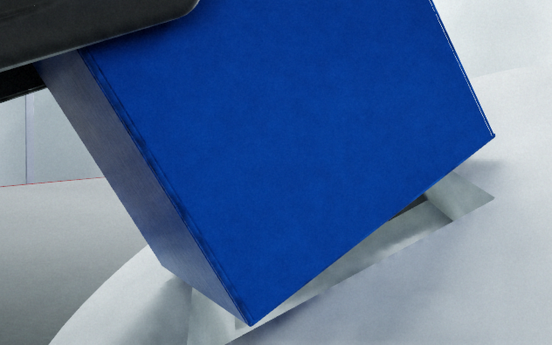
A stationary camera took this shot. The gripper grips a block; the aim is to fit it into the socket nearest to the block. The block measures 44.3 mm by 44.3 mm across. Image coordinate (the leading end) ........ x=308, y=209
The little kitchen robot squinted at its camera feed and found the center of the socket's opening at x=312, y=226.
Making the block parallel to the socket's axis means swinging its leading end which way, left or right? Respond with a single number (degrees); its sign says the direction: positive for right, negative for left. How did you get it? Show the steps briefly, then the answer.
Leading end at x=308, y=209
30 mm back along its center line: x=215, y=44
If it were straight, that would be at x=216, y=44
The difference has a component of 0.8 px left
At about 6.62 px/mm, that's 0.8 / 6.62 = 0.1 mm
Its rear end leans asin(0.1 / 30) = 0° that way
Answer: 0

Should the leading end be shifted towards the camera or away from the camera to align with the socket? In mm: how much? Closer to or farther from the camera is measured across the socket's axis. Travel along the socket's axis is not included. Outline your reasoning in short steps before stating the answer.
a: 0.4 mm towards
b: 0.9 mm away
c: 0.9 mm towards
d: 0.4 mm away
Leading end at x=308, y=209, socket at x=312, y=226
Gap along the axis ≈ 2.6 mm
Pushed straight in, it lands at x=315, y=222
Its miss has a component of 1.9 px away from the camera
Scale that way ≈ 2.14 px/mm
Offset = 1.9 / 2.14 = 0.9 mm
Answer: c

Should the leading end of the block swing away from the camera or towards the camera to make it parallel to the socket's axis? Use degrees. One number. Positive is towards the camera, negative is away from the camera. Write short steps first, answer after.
If it were straight, the block would be seen about 71° from end-on
It's seen about 72° from end-on
Its rear end leans 72 - 71 = 1° away from the camera, so its leading end points towards the camera
Answer: -1

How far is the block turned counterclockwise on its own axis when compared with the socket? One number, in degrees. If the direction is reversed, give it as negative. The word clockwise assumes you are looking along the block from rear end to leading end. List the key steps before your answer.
Across its leading end, its midline runs from x=196, y=290 to x=404, y=139
Matched to the socket, that would run from x=189, y=274 to x=428, y=143
So it's rolled about 22° counterclockwise
Answer: 22

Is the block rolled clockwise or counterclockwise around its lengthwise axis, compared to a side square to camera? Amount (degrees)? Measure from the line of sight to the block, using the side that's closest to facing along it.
counterclockwise, 21°

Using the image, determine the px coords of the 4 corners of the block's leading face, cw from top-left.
x=161, y=266, x=340, y=141, x=498, y=136, x=251, y=328

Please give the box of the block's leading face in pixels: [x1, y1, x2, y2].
[161, 136, 498, 328]

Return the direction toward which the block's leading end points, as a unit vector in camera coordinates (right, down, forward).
[0.48, 0.85, 0.23]

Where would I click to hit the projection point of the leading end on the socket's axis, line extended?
x=305, y=213

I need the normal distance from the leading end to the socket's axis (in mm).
1.1 mm
